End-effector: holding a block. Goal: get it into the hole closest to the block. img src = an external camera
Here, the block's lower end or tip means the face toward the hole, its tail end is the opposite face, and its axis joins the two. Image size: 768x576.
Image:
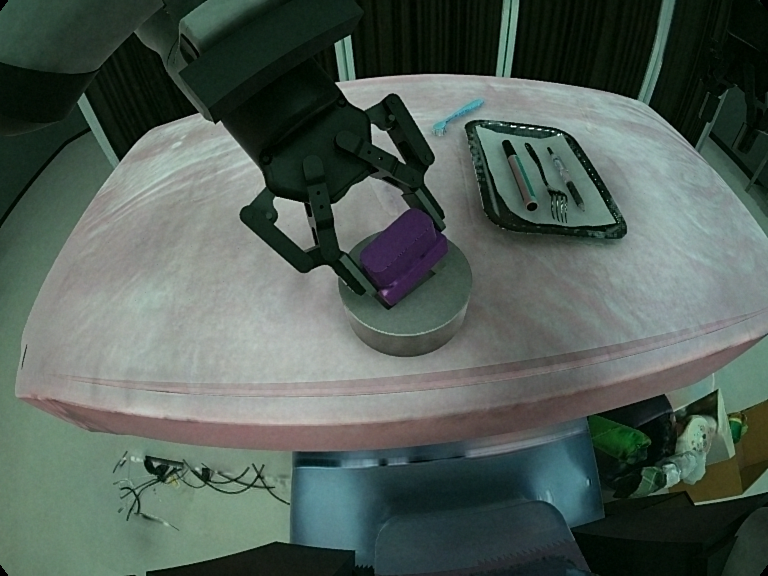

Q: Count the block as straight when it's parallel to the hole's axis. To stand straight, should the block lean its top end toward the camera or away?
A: away

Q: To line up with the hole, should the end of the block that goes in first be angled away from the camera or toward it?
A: toward

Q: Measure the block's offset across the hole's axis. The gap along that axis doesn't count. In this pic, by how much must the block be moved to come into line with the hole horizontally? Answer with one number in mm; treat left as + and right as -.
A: +2.1 mm

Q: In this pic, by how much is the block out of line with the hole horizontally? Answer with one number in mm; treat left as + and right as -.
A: -2.1 mm

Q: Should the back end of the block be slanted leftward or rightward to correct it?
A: It should be slanted rightward.

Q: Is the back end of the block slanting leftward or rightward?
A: It slants leftward.
